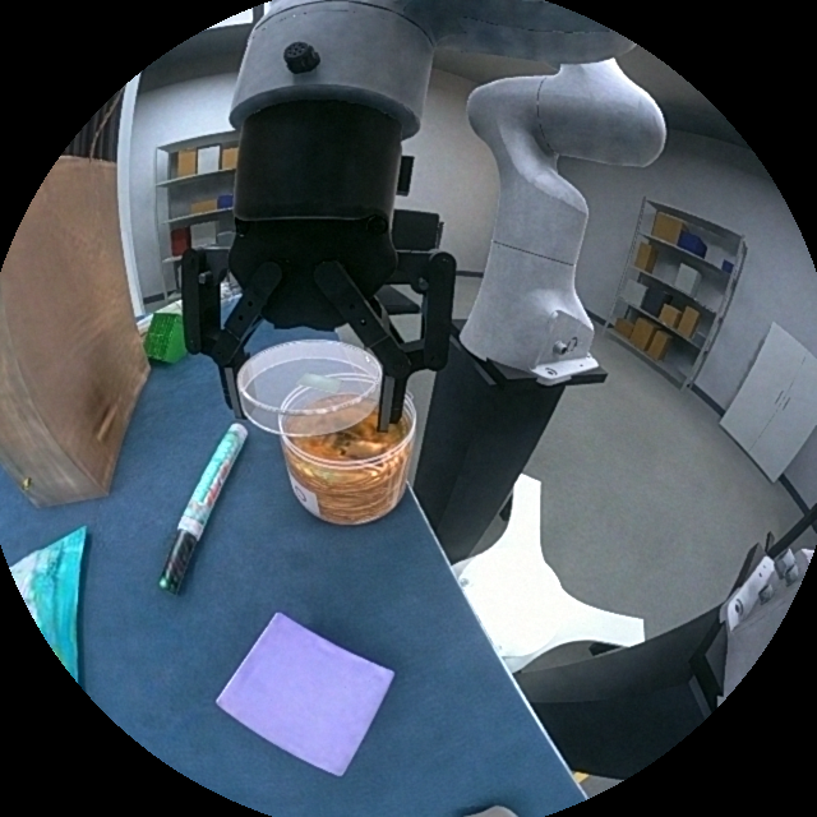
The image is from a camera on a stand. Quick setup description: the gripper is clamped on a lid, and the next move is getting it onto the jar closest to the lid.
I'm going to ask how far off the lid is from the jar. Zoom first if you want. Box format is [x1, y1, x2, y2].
[170, 280, 470, 580]
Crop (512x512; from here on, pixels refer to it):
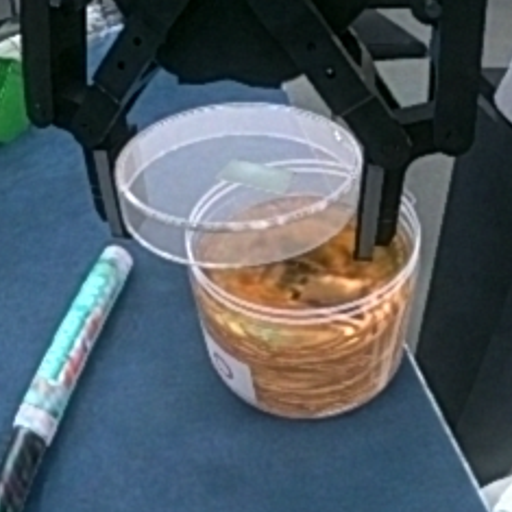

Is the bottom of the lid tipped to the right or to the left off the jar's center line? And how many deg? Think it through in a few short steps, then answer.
Bottom at [239, 188]
10 mm back along its center line: [238, 163]
If it were straight, that would be at [237, 164]
The difference has a component of 1.0 px to the right
At about 2.97 px/mm, that's 1.0 / 2.97 = 0.3 mm
Its top leans asin(0.3 / 10) = 2° that way, so its bottom points to the left
Answer: 2° left

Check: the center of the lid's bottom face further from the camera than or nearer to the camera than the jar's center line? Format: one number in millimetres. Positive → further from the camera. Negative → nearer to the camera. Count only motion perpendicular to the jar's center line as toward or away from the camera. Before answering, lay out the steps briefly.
Bottom at [239, 188], jar at [302, 222]
Gap along the axis ≈ 7.3 mm
Pushed straight on, it lands at [241, 205]
Its miss has a component of 21.1 px further from the camera
Scale that way ≈ 1.8 px/mm
Offset = 21.1 / 1.8 = 11.7 mm
Answer: +11.7

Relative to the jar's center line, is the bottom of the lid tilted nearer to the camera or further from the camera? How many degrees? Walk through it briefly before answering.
Bottom at [239, 188]
10 mm back along its center line: [238, 163]
If it were straight, that would be at [237, 164]
The difference has a component of 0.7 px further from the camera
At about 1.62 px/mm, that's 0.7 / 1.62 = 0.4 mm
Its top leans asin(0.4 / 10) = 2° that way, so its bottom points nearer to the camera
Answer: 2° nearer

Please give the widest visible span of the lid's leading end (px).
238

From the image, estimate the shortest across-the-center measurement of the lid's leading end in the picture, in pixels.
135

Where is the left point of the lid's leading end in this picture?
[123, 194]

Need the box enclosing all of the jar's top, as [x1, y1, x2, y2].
[185, 159, 421, 312]

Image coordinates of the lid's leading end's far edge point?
[241, 134]

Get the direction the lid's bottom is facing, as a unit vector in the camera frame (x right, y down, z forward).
[-0.13, 0.81, 0.58]

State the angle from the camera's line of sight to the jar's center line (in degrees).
51
